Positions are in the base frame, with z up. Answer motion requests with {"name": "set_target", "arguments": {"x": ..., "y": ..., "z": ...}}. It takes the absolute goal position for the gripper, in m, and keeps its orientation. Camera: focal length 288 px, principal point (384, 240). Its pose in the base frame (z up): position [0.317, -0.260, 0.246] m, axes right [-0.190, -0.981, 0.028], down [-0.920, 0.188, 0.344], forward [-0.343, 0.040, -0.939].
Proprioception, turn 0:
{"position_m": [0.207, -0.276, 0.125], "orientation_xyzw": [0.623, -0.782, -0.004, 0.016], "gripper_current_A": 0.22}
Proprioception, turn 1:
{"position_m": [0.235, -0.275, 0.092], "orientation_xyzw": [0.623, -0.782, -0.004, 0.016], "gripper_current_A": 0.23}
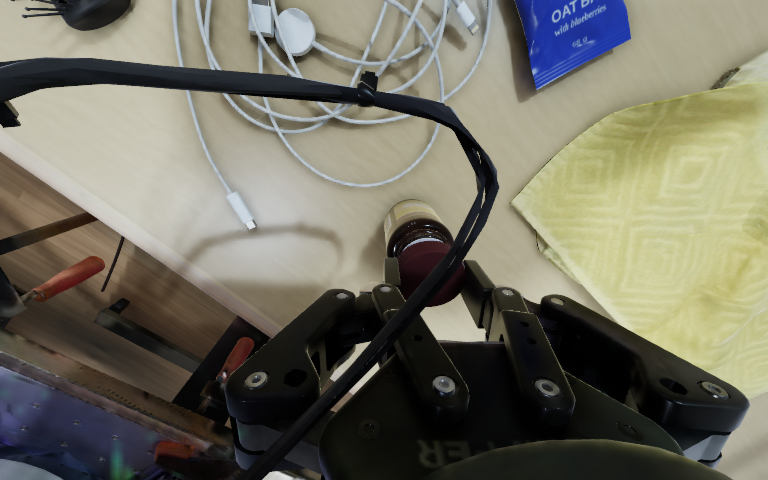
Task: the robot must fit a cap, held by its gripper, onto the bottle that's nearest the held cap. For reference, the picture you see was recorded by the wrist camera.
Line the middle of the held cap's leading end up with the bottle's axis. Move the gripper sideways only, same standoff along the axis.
{"name": "set_target", "arguments": {"x": 0.235, "y": -0.275, "z": 0.092}}
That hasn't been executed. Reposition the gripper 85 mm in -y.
{"name": "set_target", "arguments": {"x": 0.235, "y": -0.360, "z": 0.092}}
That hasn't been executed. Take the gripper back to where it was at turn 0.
{"name": "set_target", "arguments": {"x": 0.207, "y": -0.276, "z": 0.125}}
